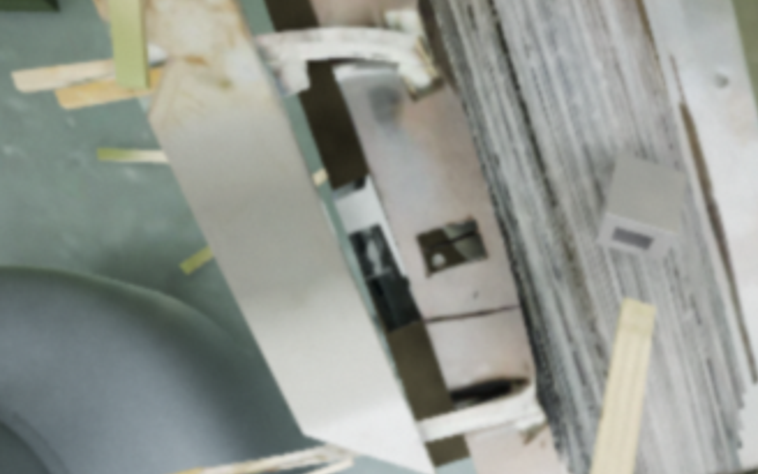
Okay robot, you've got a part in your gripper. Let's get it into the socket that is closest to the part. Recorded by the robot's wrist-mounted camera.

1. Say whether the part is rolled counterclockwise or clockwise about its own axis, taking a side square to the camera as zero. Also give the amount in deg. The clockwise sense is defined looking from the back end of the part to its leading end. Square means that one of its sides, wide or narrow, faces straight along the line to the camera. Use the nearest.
Can't tell exactly from this view: somewhere between 18° clockwise and 10° counterclockwise. A closer look or another angle would help.
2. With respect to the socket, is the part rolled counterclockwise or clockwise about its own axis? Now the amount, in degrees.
Unclear from this view: probably between 20° clockwise and 8° counterclockwise. I'd look again from closer, or from another side.
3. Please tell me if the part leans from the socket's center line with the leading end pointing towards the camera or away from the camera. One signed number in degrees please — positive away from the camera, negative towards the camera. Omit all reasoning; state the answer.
12
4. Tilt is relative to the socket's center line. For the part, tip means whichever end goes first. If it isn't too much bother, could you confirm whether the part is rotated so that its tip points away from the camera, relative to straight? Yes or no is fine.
Yes
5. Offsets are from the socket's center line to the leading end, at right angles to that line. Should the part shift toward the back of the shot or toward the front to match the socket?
Toward the back
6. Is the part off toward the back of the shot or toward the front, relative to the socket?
Toward the front
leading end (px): (638, 305)
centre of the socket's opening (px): (632, 238)
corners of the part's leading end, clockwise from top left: (623, 296), (656, 305), (652, 314), (620, 305)
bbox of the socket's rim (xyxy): [610, 226, 654, 250]
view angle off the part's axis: 49°
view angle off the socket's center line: 54°
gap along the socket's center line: 35.5 mm
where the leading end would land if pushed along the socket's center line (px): (649, 237)
